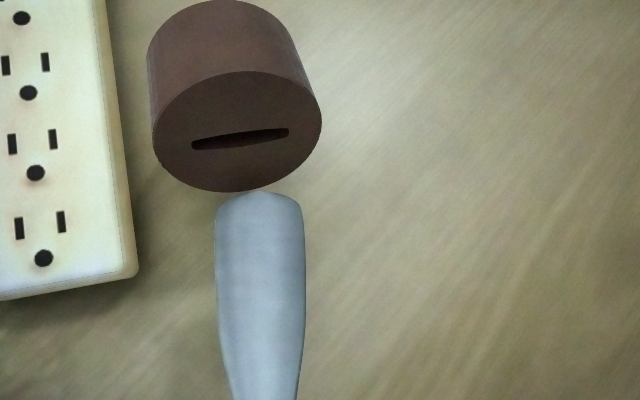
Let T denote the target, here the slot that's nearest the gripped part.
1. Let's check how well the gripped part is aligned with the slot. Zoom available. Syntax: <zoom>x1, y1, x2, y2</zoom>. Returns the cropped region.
<zoom>130, 80, 450, 400</zoom>
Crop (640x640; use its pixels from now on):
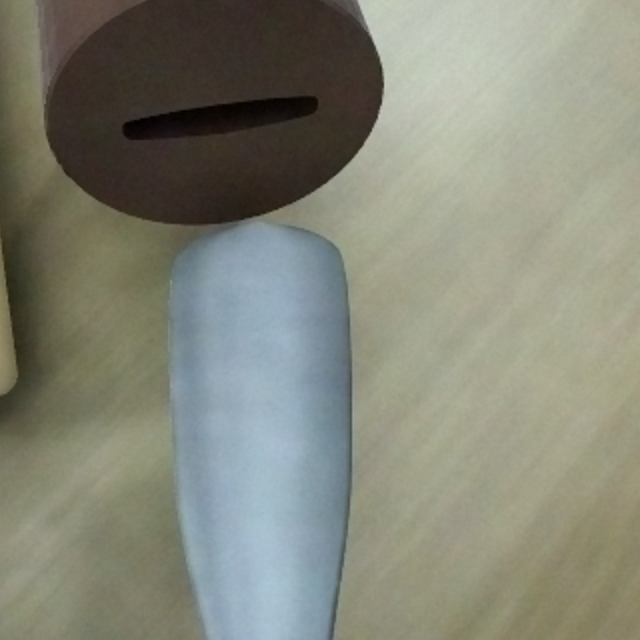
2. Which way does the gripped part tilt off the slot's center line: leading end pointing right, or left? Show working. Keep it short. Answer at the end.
Leading end at x=259, y=225
30 mm back along its center line: x=261, y=425
If it were straight, that would be at x=308, y=420
The difference has a component of 46.2 px left
At about 8.62 px/mm, that's 46.2 / 8.62 = 5.4 mm
Its tail end leans asin(5.4 / 30) = 10° that way, so its leading end points right
So: Right
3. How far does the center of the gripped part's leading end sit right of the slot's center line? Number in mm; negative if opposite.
1.4
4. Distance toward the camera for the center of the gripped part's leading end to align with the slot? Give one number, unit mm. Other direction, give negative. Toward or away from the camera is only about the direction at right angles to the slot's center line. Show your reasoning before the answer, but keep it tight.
Leading end at x=259, y=225, slot at x=222, y=119
Gap along the axis ≈ 10.6 mm
Pushed straight in, it lands at x=245, y=168
Its miss has a component of 52.7 px away from the camera
Scale that way ≈ 4.98 px/mm
Offset = 52.7 / 4.98 = 10.6 mm
So: 10.6
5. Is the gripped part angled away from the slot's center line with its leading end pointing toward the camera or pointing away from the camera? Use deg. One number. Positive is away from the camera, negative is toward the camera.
2
